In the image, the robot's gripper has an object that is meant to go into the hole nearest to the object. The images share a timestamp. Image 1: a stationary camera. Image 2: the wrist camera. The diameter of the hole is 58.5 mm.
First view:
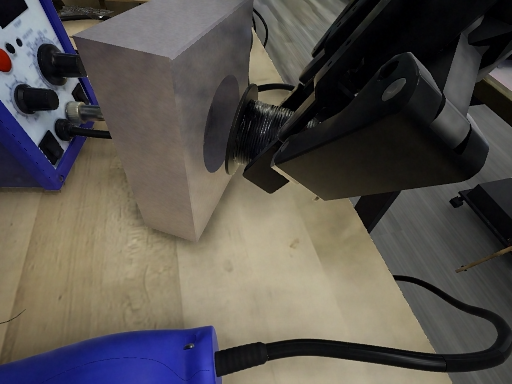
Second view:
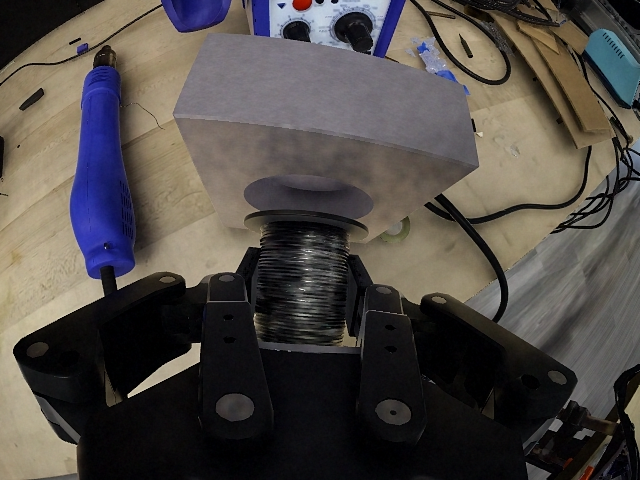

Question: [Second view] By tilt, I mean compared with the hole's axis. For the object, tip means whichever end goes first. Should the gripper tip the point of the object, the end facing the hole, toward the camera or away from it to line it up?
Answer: Away from it
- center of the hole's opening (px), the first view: (223, 126)
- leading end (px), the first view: (241, 130)
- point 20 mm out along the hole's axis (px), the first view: (255, 134)
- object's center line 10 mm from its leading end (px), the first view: (256, 135)
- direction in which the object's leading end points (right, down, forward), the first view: [-0.95, -0.30, 0.08]
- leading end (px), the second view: (306, 227)
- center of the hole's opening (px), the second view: (308, 203)
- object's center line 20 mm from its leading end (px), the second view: (302, 272)
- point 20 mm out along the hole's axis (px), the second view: (304, 246)
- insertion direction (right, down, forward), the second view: [0.08, -0.97, 0.24]
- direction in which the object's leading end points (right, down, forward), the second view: [0.08, -0.98, 0.18]
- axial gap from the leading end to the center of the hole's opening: 11 mm
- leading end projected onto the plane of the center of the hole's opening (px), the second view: (308, 203)
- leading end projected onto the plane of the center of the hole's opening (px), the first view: (223, 126)

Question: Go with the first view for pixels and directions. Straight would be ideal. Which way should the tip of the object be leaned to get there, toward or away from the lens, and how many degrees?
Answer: Away from the lens, 2.4°

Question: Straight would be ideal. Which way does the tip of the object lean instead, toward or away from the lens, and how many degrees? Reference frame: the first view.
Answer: Toward the lens, 2.4°
